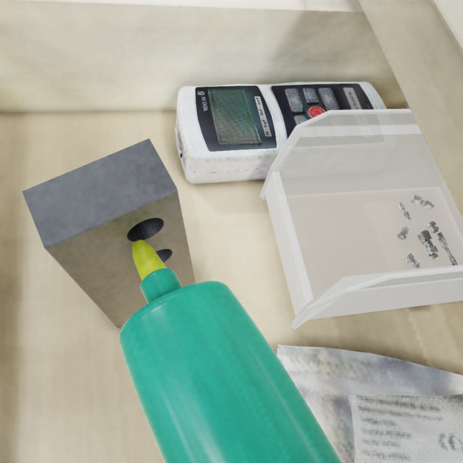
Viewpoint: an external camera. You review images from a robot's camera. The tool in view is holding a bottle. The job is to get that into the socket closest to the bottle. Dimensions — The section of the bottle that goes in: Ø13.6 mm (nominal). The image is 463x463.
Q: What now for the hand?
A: Swing the bottle's rear end 5° farther from the camera, pivoting on its leading end. Shift the bottle 4.9 mm right and 2.1 mm closer to the camera. Then slide it straight in.
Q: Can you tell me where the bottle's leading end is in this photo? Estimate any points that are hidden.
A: (138, 243)
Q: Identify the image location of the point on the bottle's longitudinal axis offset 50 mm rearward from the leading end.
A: (198, 357)
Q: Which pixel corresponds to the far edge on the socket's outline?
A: (149, 237)
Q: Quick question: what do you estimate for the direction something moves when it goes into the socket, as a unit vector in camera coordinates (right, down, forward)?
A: [-0.47, -0.80, 0.37]
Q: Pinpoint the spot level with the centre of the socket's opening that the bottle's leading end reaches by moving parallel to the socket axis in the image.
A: (135, 237)
